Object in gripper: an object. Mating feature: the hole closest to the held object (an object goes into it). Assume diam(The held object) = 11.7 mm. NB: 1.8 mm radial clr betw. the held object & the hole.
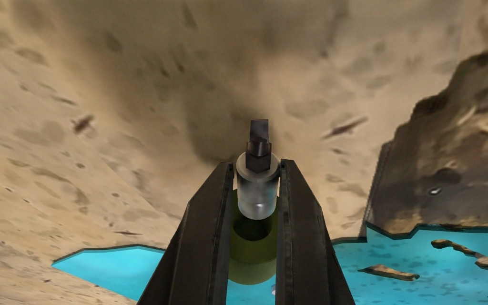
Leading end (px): (256, 204)
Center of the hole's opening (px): (252, 221)
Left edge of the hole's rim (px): (232, 217)
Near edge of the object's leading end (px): (253, 220)
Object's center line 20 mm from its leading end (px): (258, 162)
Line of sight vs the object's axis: 33.0°
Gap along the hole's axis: 21 mm
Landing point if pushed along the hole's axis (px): (251, 234)
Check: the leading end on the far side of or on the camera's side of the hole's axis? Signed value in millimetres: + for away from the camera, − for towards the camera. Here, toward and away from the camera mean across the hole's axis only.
-5
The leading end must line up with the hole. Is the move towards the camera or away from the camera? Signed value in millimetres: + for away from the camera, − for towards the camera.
+5
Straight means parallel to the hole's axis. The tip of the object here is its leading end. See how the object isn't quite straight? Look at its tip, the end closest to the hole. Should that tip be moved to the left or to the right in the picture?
Left
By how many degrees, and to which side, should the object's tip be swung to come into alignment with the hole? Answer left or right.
4.5 degrees, left
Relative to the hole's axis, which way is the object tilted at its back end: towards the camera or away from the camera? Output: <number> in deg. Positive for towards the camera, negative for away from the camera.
-1.1
